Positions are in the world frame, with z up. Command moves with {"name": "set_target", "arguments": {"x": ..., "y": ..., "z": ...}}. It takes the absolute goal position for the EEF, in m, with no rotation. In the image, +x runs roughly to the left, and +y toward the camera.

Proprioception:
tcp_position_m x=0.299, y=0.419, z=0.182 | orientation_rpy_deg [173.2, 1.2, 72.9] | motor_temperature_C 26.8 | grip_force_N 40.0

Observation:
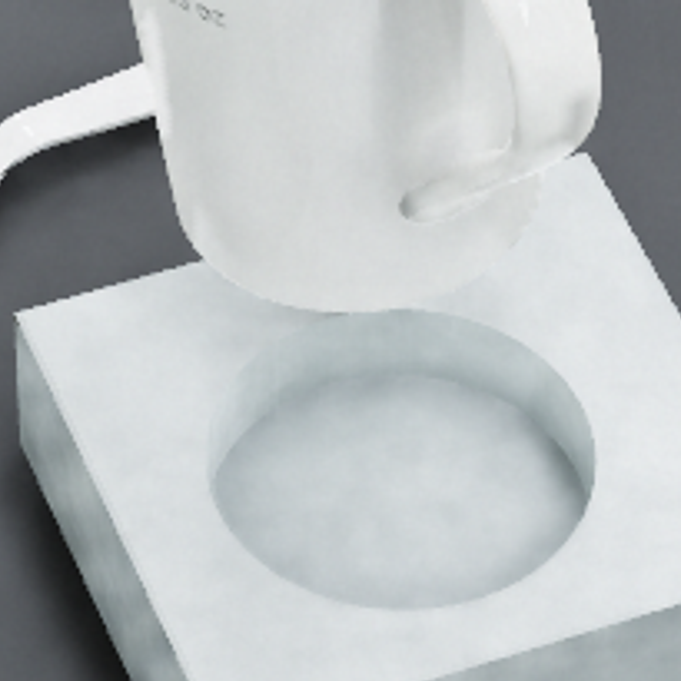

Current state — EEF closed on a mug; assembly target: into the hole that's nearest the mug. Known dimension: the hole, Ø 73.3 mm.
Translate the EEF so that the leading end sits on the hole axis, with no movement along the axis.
{"name": "set_target", "arguments": {"x": 0.292, "y": 0.456, "z": 0.182}}
